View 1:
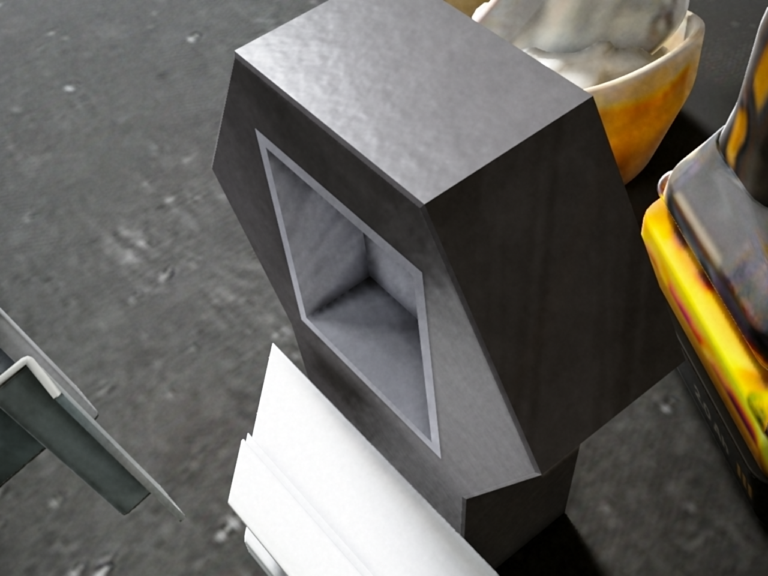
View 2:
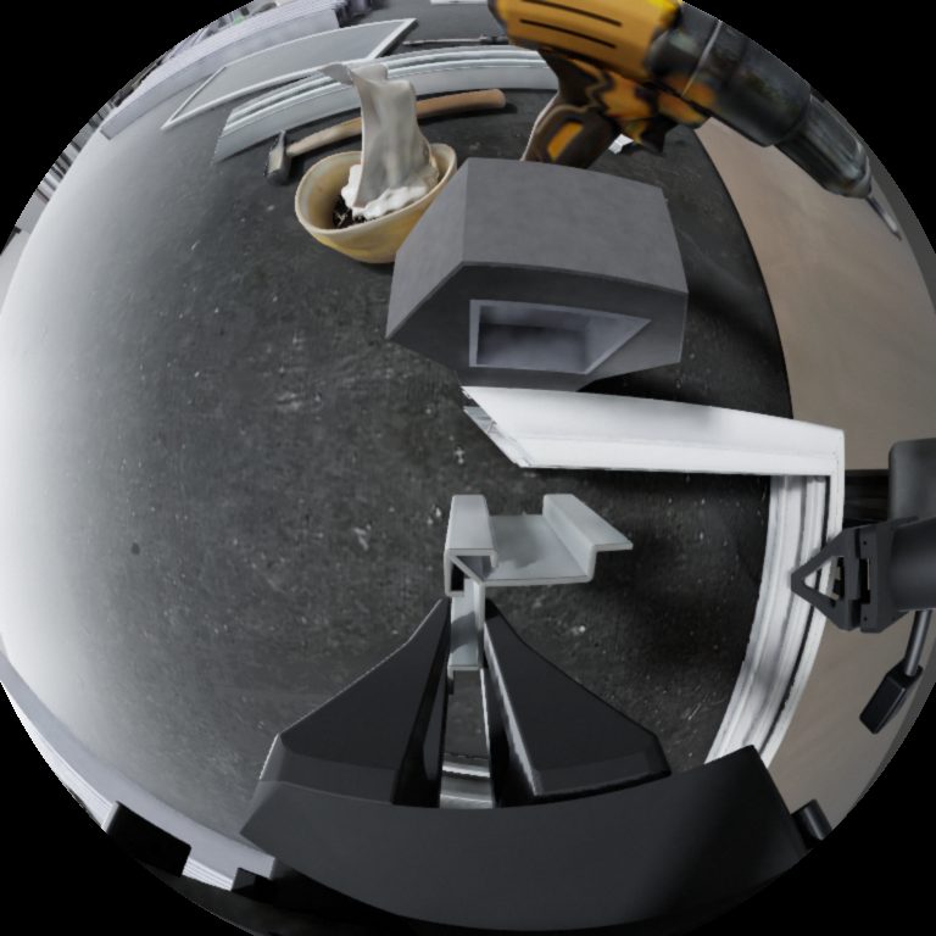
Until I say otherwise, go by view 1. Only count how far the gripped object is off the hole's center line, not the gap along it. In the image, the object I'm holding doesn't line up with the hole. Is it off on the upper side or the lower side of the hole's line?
upper
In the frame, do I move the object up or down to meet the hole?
down
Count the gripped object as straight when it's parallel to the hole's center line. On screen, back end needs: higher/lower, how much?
Higher, 8°
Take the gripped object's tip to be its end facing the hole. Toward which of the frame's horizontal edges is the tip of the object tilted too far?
Toward the top edge
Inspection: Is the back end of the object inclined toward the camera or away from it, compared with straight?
The back end is inclined 6° away from the camera.
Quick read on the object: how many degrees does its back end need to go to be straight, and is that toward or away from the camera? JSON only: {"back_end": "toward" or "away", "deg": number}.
{"back_end": "toward", "deg": 6}
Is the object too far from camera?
No
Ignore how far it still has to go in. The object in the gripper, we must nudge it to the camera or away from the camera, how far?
Away from the camera, 7 mm.
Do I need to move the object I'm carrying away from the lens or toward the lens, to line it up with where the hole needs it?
I need to move it away from the lens.
